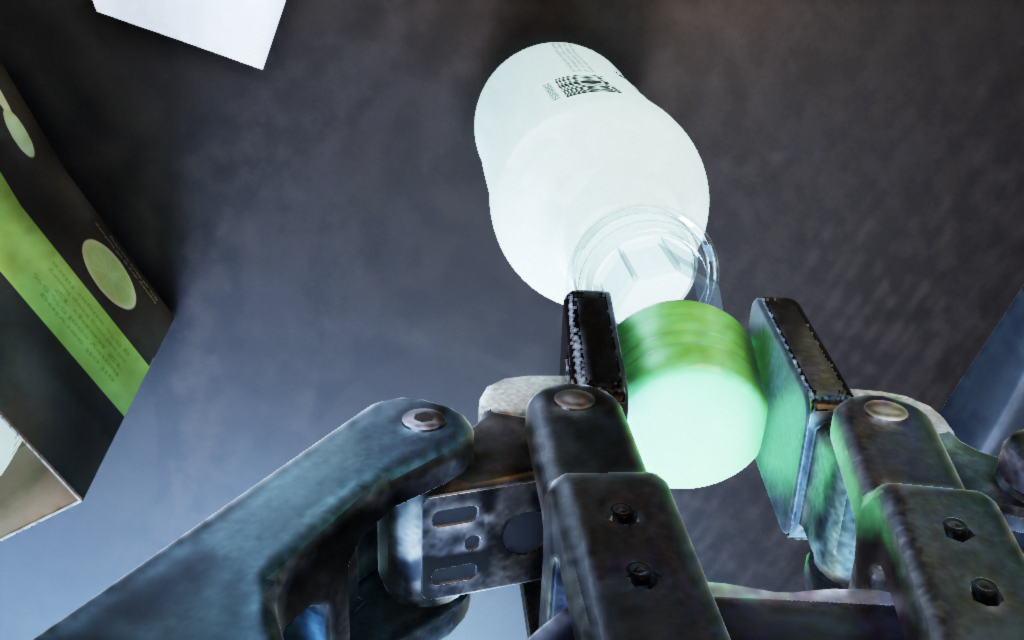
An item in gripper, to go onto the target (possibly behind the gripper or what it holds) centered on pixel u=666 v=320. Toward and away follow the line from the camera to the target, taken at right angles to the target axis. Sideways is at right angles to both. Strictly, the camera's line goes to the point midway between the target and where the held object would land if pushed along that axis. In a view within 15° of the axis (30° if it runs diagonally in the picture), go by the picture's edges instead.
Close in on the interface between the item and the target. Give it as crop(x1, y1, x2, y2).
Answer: crop(500, 250, 790, 540)
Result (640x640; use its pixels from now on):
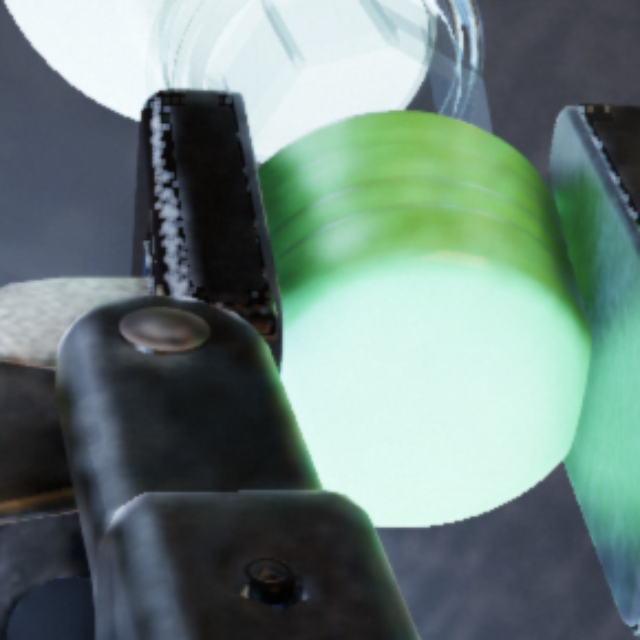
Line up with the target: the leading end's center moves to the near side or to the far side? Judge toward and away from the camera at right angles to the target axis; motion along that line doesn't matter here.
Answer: Near side
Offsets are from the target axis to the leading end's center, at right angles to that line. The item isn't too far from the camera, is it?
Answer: Yes, it is.
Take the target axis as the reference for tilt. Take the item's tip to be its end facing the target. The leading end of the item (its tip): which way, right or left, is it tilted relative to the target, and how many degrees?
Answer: Right, 10°
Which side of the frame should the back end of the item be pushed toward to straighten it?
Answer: Right
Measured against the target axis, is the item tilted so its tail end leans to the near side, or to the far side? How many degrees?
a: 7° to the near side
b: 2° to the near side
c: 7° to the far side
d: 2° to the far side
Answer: c
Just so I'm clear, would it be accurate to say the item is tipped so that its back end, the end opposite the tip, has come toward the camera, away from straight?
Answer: No
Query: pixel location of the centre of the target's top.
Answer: [367, 156]
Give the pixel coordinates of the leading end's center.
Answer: [386, 247]
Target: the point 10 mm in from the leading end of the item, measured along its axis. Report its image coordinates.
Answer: [402, 330]
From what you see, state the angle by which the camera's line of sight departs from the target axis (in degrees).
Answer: 26
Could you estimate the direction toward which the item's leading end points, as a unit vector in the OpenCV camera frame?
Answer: [0.02, -0.55, 0.83]
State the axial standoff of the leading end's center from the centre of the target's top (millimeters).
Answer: 3.2
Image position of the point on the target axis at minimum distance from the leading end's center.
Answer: [377, 172]
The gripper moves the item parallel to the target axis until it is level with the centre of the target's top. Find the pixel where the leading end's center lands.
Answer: [377, 230]
